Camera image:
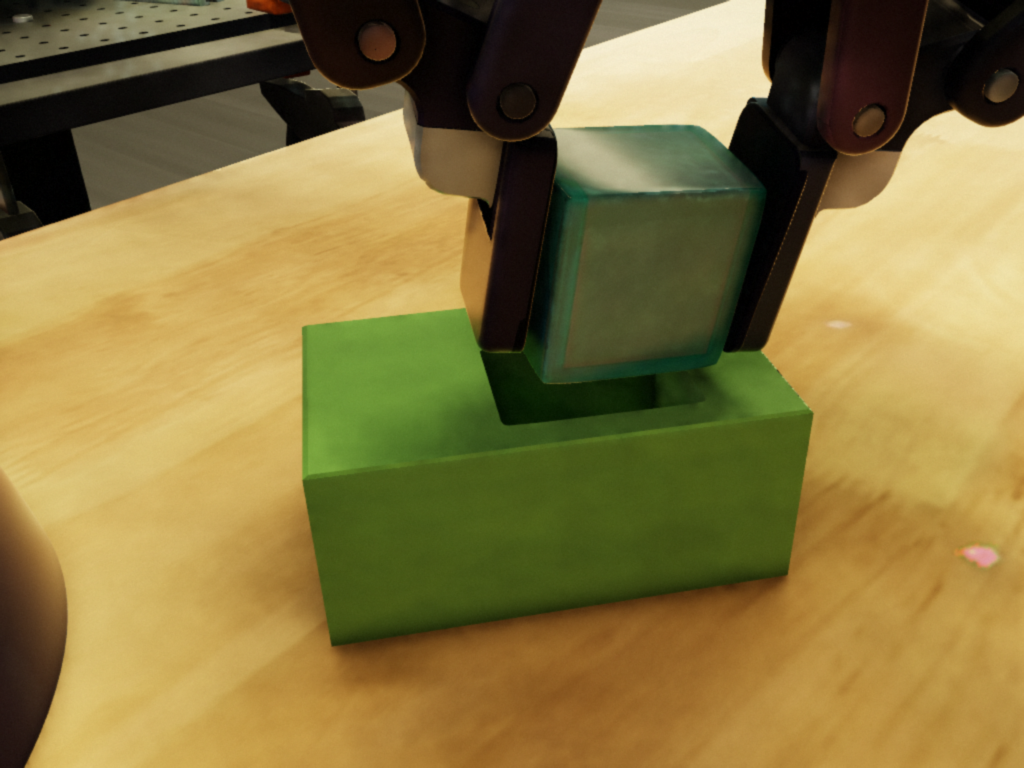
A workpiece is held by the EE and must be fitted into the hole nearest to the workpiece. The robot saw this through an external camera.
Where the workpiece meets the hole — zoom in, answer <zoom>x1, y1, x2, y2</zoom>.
<zoom>330, 80, 860, 610</zoom>
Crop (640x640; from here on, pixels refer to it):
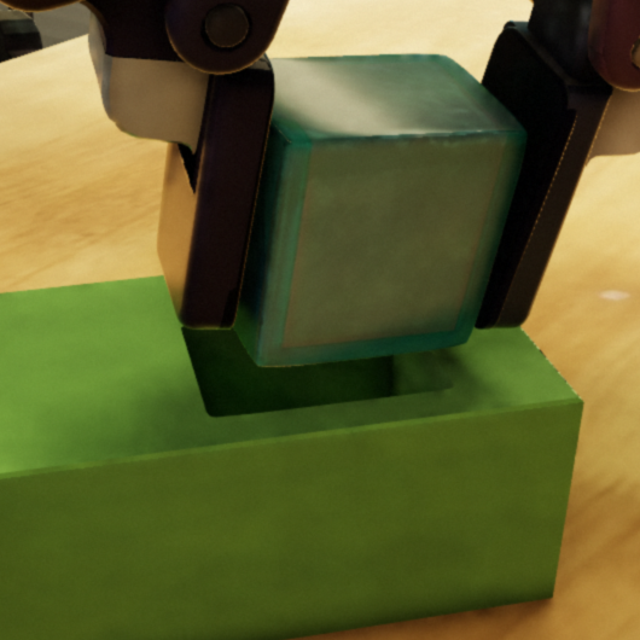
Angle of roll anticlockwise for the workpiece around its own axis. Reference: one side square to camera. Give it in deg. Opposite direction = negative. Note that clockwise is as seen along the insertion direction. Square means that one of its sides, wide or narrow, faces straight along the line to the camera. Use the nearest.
31
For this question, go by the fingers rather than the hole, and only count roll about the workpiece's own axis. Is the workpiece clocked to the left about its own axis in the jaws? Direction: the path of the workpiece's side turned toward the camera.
no
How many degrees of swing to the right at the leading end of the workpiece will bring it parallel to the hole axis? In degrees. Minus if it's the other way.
9
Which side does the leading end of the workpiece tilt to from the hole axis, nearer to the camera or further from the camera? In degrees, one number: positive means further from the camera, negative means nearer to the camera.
7
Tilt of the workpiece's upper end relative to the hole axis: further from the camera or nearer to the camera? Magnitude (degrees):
nearer, 7 deg
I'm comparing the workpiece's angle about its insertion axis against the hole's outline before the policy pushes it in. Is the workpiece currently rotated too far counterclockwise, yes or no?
Yes.
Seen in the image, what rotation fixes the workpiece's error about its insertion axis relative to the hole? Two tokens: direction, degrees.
clockwise 9
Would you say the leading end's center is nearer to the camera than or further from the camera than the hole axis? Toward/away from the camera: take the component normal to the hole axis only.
further
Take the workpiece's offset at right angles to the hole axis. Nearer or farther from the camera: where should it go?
nearer
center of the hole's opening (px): [310, 355]
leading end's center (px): [330, 308]
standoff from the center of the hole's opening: 6.8 mm
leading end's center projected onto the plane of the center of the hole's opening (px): [329, 348]
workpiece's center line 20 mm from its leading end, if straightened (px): [333, 179]
